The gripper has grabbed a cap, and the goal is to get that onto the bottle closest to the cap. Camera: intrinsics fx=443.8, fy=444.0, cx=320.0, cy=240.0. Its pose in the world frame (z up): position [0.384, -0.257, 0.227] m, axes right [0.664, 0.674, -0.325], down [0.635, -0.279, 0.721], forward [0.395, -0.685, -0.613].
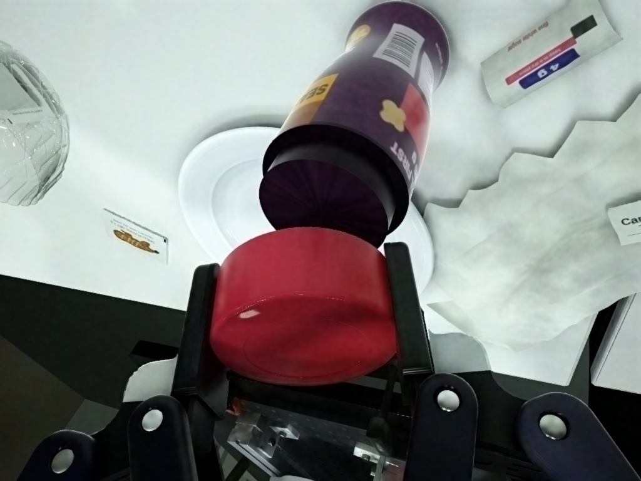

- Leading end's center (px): (305, 284)
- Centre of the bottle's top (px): (321, 214)
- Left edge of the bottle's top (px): (258, 185)
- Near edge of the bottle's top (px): (341, 167)
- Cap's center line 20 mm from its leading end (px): (306, 348)
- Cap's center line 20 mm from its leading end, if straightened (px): (279, 345)
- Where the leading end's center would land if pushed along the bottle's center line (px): (330, 229)

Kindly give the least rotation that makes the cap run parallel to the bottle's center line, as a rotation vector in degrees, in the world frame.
[15, -14, 0]

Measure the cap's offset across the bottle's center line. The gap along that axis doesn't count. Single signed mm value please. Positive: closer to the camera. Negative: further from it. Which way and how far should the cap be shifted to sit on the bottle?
4.9

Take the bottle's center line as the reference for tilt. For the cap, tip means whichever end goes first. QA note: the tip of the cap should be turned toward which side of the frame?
Right

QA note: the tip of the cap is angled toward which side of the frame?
Left

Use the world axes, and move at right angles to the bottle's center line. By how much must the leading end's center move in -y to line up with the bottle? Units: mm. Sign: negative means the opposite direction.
-2.1

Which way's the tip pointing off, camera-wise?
Away from the camera.

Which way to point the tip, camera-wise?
Toward the camera.

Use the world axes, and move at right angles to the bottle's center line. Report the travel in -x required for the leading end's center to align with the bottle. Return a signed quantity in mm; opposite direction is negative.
6.3

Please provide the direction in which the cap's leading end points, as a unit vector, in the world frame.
[-0.24, -0.26, -0.93]
